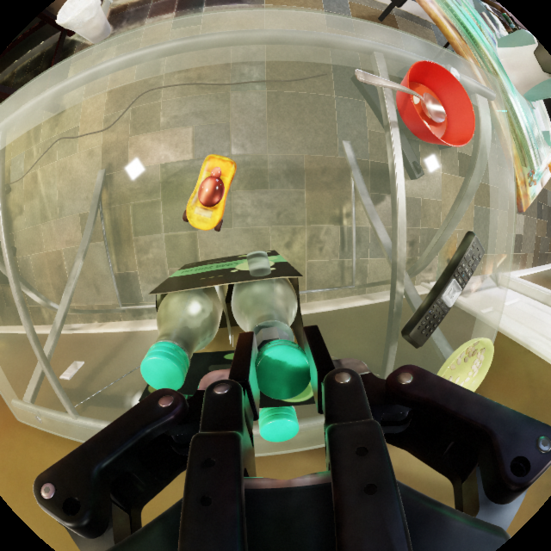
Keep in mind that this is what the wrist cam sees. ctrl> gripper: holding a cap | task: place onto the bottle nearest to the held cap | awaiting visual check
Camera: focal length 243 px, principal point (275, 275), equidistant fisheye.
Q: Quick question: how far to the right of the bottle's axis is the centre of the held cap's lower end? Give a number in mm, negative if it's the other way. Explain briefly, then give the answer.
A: Leading end at (281, 364), bottle at (273, 354)
Gap along the axis ≈ 6.0 mm
Pushed straight on, it lands at (279, 357)
Its miss has a component of 5.3 px to the right
Scale that way ≈ 2.0 px/mm
Offset = 5.3 / 2.0 = 2.6 mm
Answer: 2.6

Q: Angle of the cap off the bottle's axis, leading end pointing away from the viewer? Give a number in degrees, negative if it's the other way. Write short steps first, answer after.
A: Leading end at (281, 364)
10 mm back along its center line: (282, 370)
If it were straight, that would be at (284, 377)
The difference has a component of 6.1 px toward the viewer
At about 1.69 px/mm, that's 6.1 / 1.69 = 3.6 mm
Its back end leans asin(3.6 / 10) = 21° that way, so its leading end points away from the viewer
Answer: 21

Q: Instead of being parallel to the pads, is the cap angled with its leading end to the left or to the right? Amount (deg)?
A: left, 2°

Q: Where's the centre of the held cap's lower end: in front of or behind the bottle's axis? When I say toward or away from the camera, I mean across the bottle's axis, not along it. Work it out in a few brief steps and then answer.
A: Leading end at (281, 364), bottle at (273, 354)
Gap along the axis ≈ 6.0 mm
Pushed straight on, it lands at (279, 357)
Its miss has a component of 3.7 px away from the viewer
Scale that way ≈ 1.6 px/mm
Offset = 3.7 / 1.6 = 2.3 mm
Answer: behind

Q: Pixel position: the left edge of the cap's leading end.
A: (255, 369)

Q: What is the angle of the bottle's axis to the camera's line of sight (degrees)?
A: 35°
